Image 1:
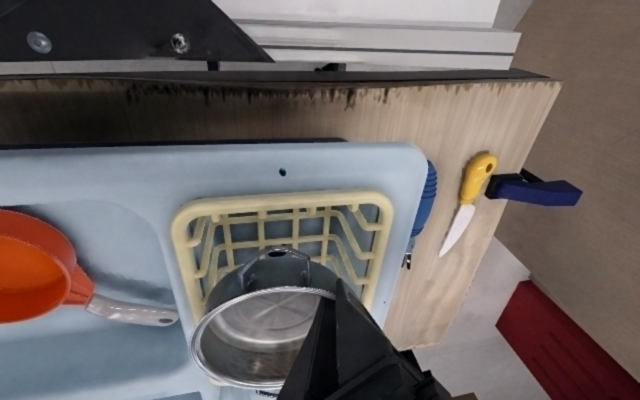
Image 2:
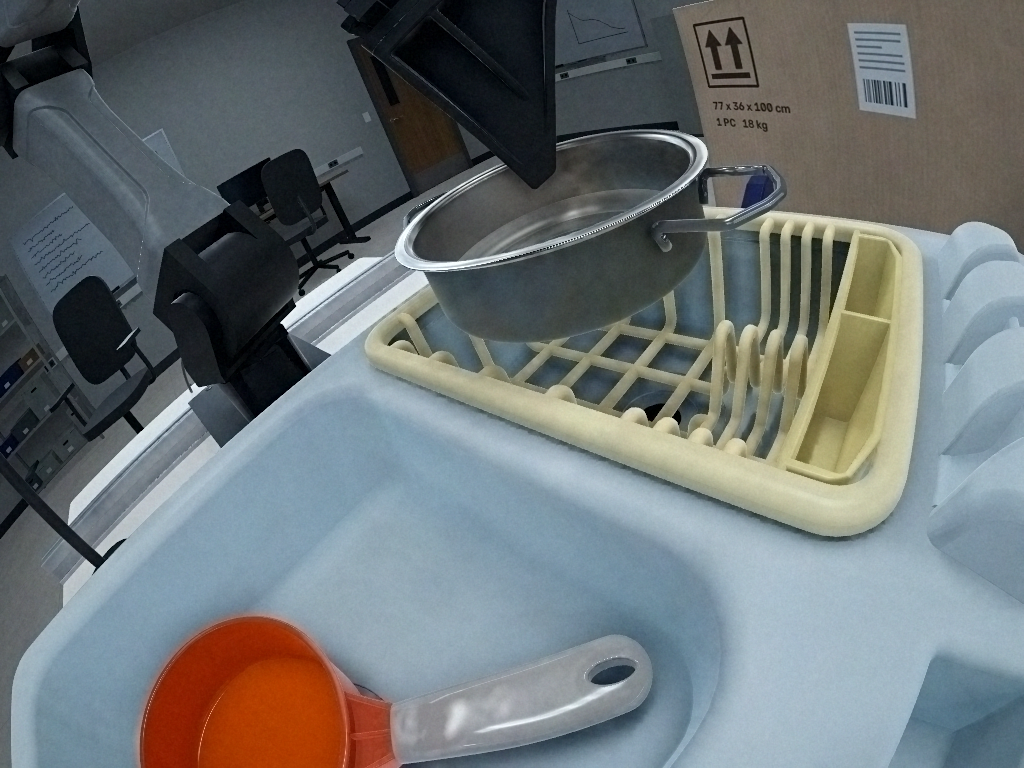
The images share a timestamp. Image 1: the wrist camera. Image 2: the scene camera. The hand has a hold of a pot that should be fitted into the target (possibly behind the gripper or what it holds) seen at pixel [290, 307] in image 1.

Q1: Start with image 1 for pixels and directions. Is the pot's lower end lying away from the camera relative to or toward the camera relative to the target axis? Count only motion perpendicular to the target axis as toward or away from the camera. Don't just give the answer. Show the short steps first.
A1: Image 1: leading end at (278, 303), target at (290, 307)
Image 2: leading end at (573, 263), target at (633, 276)
Let g be the gap along the axis, d the offset away from image 1's camera, and s the offset to the right in image 1
s ≈ -7.2 mm
In image 1 it looks -4.0 mm out along the axis: 0.8 g + 0.61 d + 0.01 s = -4.0
In image 2 it looks 8.4 mm out along the axis: 0.89 g - 0.22 d + 0.39 s = 8.4
Solving: g = 8.3 mm, d = -17.3 mm
=> toward
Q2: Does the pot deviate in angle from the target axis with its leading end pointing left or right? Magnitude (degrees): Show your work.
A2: Leading end at (278, 303)
30 mm back along its center line: (280, 345)
If it were straight, that would be at (284, 344)
The difference has a component of 3.5 px left
At about 1.73 px/mm, that's 3.5 / 1.73 = 2.0 mm
Its tail end leans asin(2.0 / 30) = 4° that way, so its leading end points right
=> 4° right
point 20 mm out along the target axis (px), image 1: (294, 331)
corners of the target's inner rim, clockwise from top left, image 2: (366, 338), (546, 210), (905, 232), (871, 500)
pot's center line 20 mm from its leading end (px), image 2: (554, 210)
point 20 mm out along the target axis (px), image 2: (620, 221)
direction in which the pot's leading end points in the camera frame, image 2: [0.36, 0.71, 0.60]
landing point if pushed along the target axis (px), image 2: (579, 284)
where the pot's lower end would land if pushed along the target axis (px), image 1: (277, 293)
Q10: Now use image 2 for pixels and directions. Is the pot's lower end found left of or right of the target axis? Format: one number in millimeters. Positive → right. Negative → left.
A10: -18.4
